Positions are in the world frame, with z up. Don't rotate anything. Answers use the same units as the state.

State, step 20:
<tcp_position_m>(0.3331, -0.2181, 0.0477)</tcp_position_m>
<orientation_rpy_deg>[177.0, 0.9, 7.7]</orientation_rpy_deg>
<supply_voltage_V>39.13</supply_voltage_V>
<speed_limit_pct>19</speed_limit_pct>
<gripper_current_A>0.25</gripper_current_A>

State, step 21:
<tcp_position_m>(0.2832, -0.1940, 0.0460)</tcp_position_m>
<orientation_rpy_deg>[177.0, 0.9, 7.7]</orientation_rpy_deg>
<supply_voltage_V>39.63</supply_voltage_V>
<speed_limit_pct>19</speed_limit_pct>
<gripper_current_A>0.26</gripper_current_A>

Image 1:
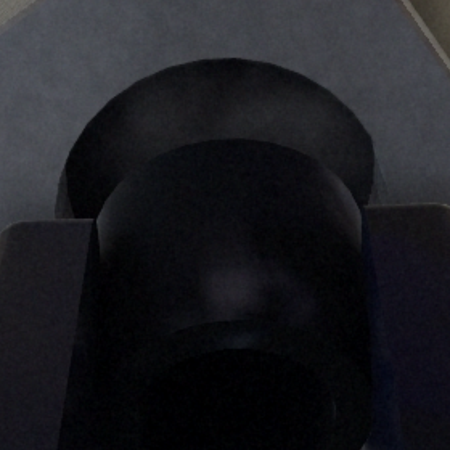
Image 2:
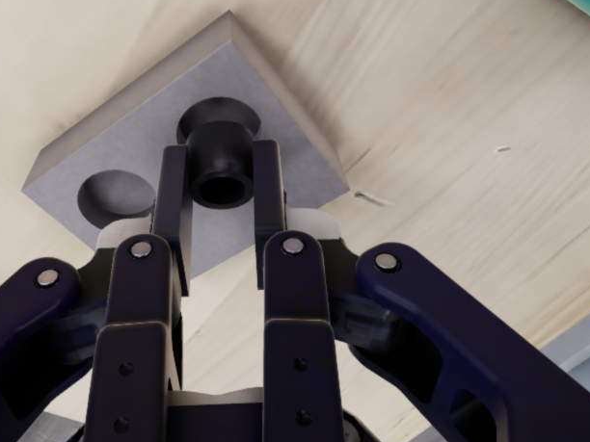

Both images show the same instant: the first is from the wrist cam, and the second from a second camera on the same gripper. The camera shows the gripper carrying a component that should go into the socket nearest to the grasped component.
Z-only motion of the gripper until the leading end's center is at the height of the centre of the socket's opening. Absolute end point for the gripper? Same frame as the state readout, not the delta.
(0.2832, -0.1940, 0.0424)
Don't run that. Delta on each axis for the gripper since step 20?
(-0.0499, 0.0241, -0.0017)
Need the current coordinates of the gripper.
(0.2832, -0.1940, 0.0460)
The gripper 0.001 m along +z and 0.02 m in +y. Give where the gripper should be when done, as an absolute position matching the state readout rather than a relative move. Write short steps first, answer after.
Now at (0.2832, -0.1940, 0.0460)
Move by (0.0000, 0.0200, 0.0010)
x: 0.2832 + 0.0000 = 0.2832
y: -0.1940 + 0.0200 = -0.1740
z: 0.0460 + 0.0010 = 0.0470
So: (0.2832, -0.1740, 0.0470)
